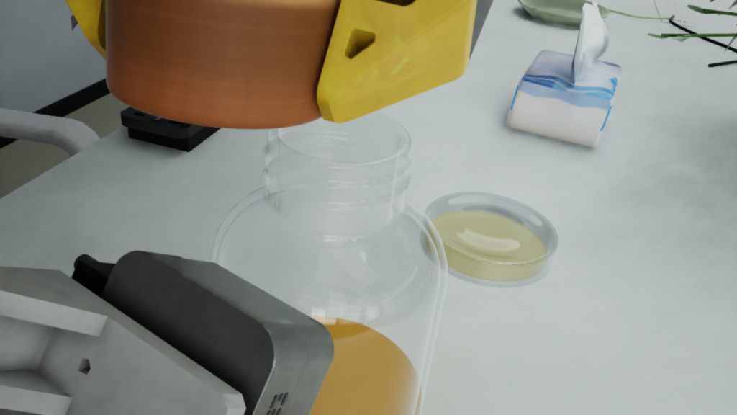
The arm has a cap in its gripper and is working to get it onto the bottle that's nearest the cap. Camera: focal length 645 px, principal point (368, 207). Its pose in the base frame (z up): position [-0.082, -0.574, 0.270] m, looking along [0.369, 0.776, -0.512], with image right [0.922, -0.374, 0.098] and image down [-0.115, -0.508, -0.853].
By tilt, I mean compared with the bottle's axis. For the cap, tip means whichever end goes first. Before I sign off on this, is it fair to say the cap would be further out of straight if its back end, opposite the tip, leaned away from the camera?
Yes
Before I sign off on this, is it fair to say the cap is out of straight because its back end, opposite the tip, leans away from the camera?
Yes
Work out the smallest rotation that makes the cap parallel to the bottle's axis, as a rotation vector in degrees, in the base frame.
[5, -6, 0]
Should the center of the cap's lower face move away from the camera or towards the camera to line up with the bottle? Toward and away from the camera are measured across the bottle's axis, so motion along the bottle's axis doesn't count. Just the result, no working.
away
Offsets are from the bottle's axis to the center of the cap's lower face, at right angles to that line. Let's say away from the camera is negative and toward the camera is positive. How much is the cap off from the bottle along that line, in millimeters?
+2.9 mm
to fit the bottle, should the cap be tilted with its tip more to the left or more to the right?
right
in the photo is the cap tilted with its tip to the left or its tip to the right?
left
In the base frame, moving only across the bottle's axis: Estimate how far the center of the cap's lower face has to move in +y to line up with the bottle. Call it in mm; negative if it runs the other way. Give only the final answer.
-5.0
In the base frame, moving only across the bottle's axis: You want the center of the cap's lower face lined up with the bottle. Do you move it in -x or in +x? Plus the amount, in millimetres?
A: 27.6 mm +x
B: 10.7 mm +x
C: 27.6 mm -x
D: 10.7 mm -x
A
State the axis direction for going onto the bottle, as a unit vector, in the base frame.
[0.00, 0.00, -1.00]
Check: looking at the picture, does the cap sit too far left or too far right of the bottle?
Too far left
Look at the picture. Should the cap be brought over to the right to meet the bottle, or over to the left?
right
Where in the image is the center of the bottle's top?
(340, 131)
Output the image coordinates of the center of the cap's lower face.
(222, 95)
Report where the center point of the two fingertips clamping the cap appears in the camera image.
(213, 79)
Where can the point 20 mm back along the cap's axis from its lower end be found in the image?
(228, 5)
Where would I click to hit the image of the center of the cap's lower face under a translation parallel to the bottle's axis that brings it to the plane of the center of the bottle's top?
(223, 131)
